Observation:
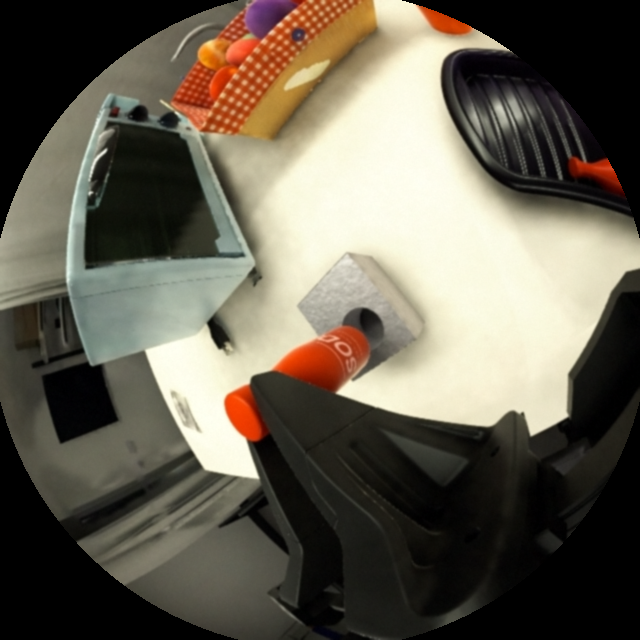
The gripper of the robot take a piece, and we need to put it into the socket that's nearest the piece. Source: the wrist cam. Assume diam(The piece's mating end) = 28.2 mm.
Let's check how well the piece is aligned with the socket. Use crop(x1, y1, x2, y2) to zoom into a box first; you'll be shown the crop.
crop(210, 230, 450, 470)
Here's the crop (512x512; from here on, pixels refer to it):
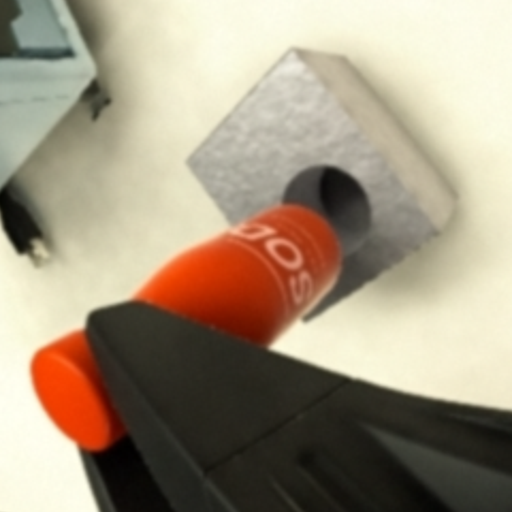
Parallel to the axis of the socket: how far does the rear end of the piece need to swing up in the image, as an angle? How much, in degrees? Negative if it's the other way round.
0
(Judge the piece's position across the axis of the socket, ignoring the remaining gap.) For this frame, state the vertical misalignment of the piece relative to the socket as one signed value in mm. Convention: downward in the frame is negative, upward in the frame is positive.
-6.4 mm
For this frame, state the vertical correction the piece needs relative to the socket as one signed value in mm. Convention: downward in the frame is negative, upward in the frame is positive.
+6.4 mm
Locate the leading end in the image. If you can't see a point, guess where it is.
[296, 252]
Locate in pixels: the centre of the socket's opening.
[324, 213]
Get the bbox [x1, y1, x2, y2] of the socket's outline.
[281, 165, 371, 259]
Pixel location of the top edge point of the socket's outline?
[326, 165]
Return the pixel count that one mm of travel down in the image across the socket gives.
3.1
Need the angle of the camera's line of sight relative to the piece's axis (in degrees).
32
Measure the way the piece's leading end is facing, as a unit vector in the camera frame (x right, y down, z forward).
[0.53, -0.20, 0.82]
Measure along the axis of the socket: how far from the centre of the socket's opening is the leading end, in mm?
20.3 mm
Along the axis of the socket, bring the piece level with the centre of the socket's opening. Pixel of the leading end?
[323, 232]
